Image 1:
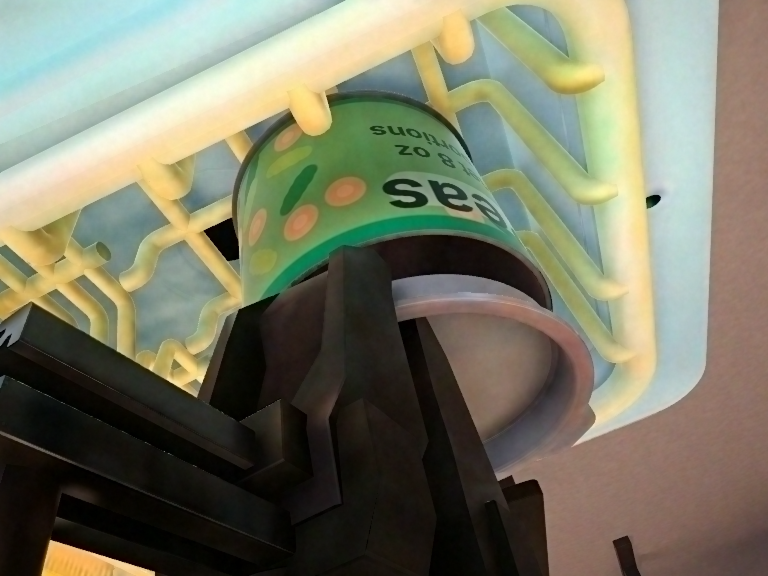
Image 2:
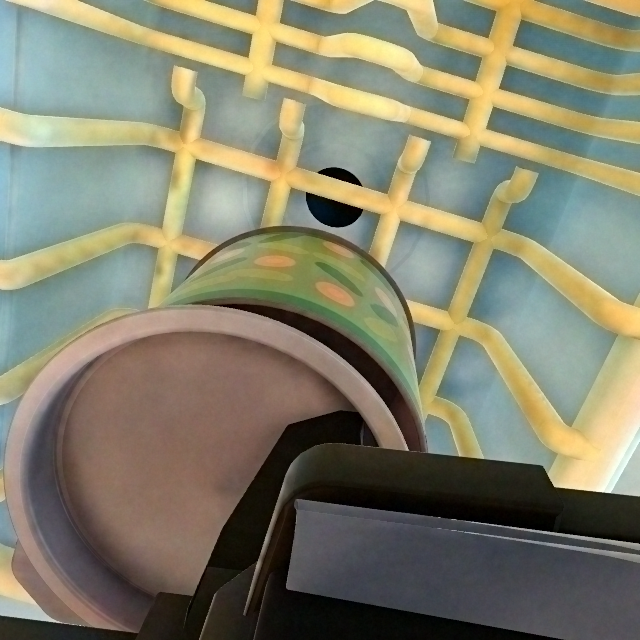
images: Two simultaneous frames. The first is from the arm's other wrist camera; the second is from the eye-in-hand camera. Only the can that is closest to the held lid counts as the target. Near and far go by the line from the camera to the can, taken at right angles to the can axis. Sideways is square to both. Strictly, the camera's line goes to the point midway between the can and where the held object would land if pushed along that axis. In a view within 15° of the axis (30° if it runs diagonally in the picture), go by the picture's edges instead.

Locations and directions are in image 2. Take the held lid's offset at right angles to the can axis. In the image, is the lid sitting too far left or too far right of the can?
Left

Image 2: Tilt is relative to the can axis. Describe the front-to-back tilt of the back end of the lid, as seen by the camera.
Leaning toward the camera
